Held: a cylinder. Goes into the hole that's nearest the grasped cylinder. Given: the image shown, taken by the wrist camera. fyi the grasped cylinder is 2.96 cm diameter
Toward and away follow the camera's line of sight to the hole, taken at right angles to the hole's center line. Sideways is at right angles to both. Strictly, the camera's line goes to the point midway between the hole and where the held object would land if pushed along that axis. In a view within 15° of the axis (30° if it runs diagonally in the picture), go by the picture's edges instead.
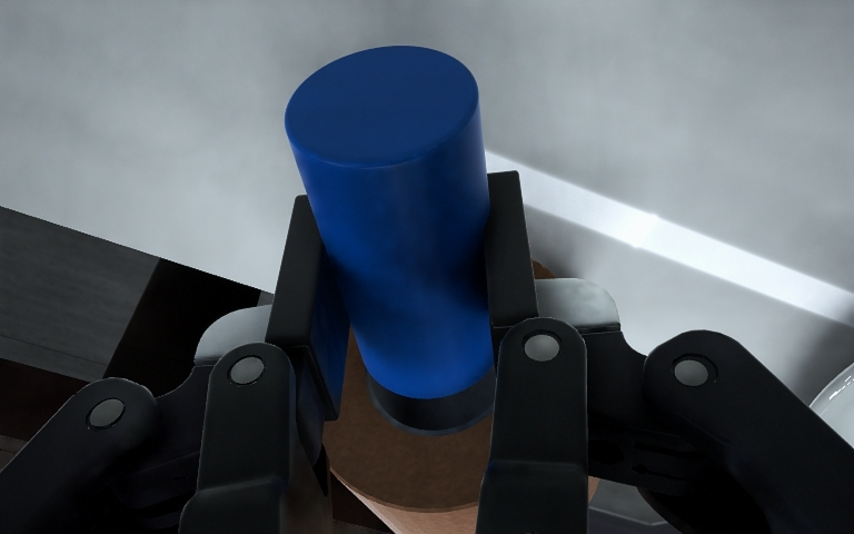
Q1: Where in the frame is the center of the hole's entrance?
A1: (439, 361)
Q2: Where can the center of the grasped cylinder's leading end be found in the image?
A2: (431, 339)
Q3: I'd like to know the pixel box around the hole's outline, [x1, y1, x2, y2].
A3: [370, 299, 511, 430]
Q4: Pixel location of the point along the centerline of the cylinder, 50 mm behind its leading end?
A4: (391, 153)
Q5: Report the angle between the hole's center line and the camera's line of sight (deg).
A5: 29.8 degrees
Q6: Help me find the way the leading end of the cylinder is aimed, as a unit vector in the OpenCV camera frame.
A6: [0.13, 0.66, 0.74]
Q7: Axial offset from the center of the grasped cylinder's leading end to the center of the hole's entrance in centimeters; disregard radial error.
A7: 0.54 cm
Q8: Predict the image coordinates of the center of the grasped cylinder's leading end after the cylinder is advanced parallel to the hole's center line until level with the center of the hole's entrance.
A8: (437, 350)
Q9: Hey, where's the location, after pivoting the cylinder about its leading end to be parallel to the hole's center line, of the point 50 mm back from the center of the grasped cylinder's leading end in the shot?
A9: (354, 188)
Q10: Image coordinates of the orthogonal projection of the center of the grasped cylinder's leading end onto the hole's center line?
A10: (433, 349)
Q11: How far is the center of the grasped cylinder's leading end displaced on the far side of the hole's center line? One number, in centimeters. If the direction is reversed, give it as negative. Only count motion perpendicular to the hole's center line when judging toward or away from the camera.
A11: 0.24
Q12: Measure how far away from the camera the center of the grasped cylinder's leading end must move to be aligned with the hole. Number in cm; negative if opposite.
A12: -0.24
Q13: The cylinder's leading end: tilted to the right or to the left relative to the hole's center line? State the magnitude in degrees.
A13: Left, 9.1 degrees
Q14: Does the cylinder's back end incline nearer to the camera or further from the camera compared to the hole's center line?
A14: Further
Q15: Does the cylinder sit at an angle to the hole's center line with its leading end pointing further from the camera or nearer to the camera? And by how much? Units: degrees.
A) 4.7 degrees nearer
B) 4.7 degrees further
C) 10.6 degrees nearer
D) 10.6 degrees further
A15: A
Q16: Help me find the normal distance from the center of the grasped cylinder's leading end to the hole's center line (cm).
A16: 0.26 cm
